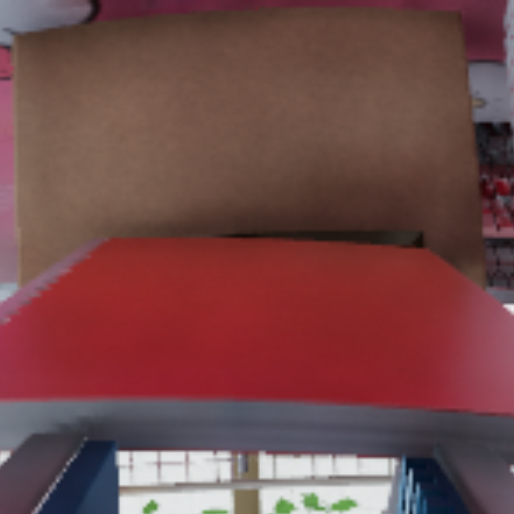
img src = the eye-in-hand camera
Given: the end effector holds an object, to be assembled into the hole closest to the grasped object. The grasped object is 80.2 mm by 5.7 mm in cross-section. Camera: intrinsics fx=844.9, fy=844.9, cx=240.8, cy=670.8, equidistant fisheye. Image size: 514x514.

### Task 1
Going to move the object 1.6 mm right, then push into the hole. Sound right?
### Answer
Not yet. That move goes the wrong way. Tilt the object's rear end 20° toward the top of the picture, pivoting on its leading end. Twist it 5° counterclockwise, as seen from its rear end. Shift the object 1.6 mm left. Then guide it straight in.

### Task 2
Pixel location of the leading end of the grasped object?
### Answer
(259, 250)

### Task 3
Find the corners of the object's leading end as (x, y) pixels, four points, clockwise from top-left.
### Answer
(91, 239), (427, 249), (425, 271), (91, 261)

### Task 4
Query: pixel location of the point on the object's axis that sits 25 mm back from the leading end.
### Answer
(260, 265)

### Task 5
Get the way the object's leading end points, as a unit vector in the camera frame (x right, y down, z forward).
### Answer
[0.01, -0.59, 0.81]

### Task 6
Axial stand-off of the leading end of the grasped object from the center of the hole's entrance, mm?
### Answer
Can't tell exactly when looking along the axis: probably 0 to 12 mm. A look from the side would settle it.

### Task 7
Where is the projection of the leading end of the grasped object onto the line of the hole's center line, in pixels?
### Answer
(252, 248)

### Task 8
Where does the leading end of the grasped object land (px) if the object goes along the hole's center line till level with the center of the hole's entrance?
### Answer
(259, 253)

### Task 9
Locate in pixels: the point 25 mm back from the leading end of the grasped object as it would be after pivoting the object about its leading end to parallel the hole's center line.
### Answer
(260, 225)
